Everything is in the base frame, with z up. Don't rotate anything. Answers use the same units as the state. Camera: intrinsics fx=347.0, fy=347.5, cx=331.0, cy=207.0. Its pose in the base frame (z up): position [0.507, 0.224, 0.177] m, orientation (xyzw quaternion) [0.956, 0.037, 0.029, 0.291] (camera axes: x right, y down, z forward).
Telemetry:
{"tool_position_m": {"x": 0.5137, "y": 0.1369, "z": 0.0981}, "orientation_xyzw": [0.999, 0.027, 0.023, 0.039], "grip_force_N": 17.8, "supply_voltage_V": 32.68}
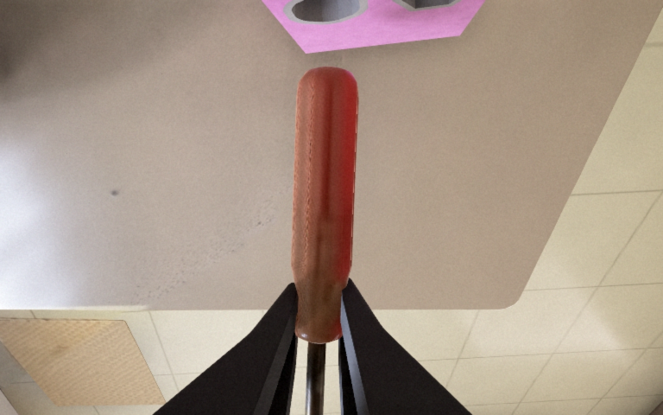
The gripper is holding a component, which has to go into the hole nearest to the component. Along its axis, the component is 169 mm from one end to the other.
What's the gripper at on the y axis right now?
0.1369
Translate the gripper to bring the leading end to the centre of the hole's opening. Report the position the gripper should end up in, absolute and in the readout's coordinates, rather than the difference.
{"x": 0.5118, "y": 0.1513, "z": 0.0913}
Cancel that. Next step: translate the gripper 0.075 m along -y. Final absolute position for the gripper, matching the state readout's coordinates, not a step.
{"x": 0.5137, "y": 0.0619, "z": 0.0981}
